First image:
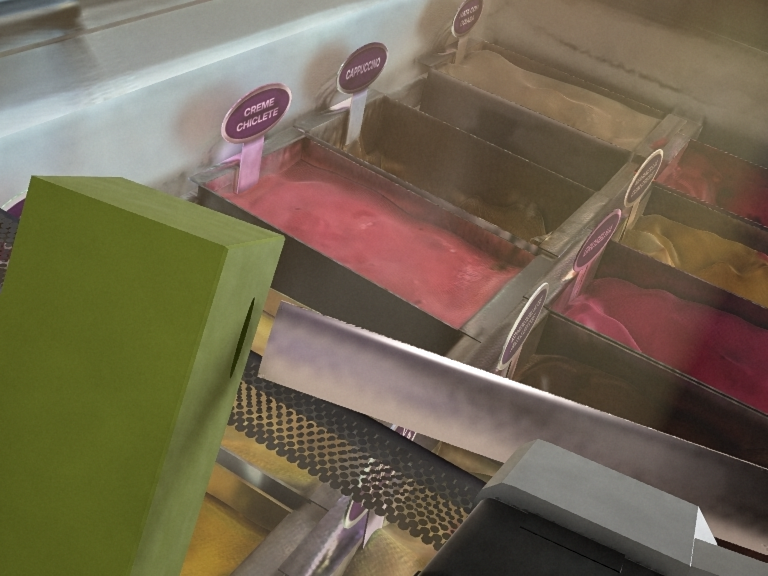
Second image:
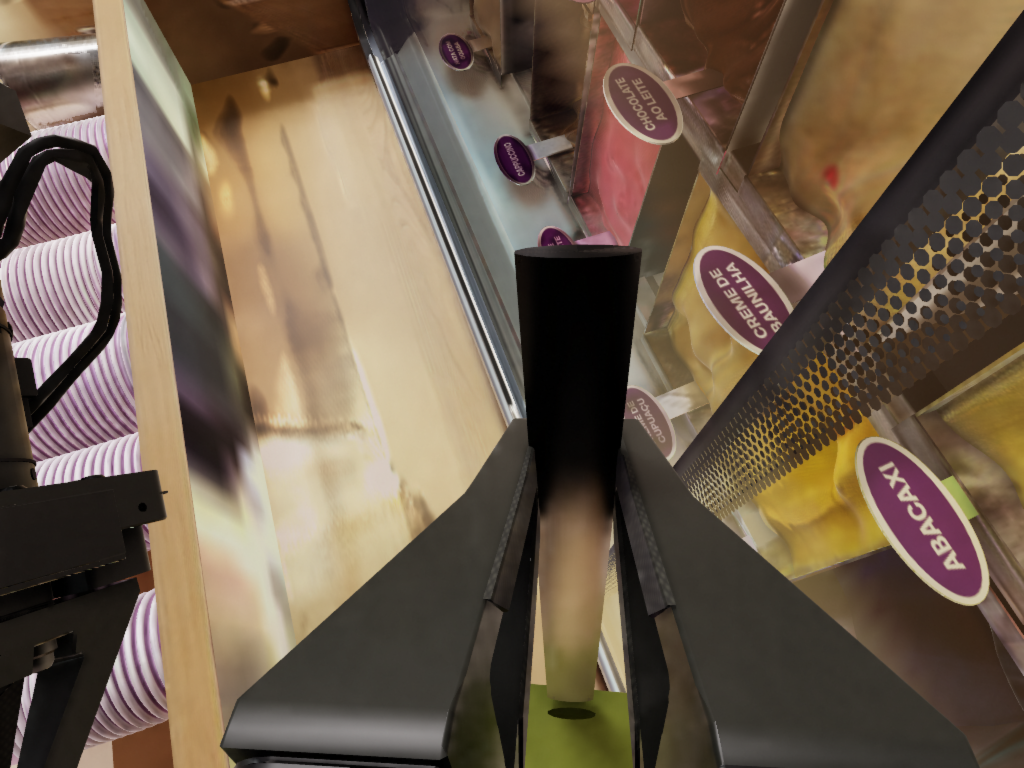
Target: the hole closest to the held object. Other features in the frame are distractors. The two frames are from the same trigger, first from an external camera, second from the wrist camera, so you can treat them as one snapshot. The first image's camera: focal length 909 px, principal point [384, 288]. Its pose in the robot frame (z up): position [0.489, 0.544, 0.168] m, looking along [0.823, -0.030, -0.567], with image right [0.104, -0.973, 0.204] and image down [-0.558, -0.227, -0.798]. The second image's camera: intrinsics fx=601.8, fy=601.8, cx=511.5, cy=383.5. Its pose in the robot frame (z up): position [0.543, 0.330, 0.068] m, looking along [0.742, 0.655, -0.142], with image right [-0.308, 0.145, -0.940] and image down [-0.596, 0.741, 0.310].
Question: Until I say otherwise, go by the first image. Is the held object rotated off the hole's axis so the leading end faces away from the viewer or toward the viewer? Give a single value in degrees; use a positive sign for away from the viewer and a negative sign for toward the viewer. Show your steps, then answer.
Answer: If it were straight, the held object would be seen about 76° from end-on
It's seen about 82° from end-on
Its rear end leans 82 - 76 = 6° away from the viewer, so its leading end points toward the viewer
So: -6

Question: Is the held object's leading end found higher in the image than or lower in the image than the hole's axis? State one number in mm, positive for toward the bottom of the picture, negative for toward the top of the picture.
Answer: -1.9

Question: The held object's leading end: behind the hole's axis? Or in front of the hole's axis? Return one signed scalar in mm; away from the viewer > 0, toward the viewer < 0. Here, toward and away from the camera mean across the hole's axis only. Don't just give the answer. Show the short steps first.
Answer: Leading end at [269, 338], hole at [242, 338]
Gap along the axis ≈ 4.0 mm
Pushed straight in, it lands at [250, 331]
Its miss has a component of 5.6 px away from the viewer
Scale that way ≈ 1.34 px/mm
Offset = 5.6 / 1.34 = 4.2 mm
So: +4.2

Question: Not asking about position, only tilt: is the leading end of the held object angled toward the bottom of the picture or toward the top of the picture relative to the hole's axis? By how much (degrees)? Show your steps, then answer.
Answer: Leading end at [269, 338]
50 mm back along its center line: [509, 422]
If it were straight, that would be at [509, 429]
The difference has a component of 6.9 px toward the top of the picture
At about 5.2 px/mm, that's 6.9 / 5.2 = 1.3 mm
Its rear end leans asin(1.3 / 50) = 1° that way, so its leading end points toward the bottom of the picture
So: 1 deg down
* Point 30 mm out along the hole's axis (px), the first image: [386, 393]
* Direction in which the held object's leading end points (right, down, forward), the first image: [-0.94, -0.33, 0.04]
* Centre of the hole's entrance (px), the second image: [571, 713]
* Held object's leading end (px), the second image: [570, 697]
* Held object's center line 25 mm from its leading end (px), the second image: [570, 674]
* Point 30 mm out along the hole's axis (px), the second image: [571, 697]
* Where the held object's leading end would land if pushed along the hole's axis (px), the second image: [570, 699]
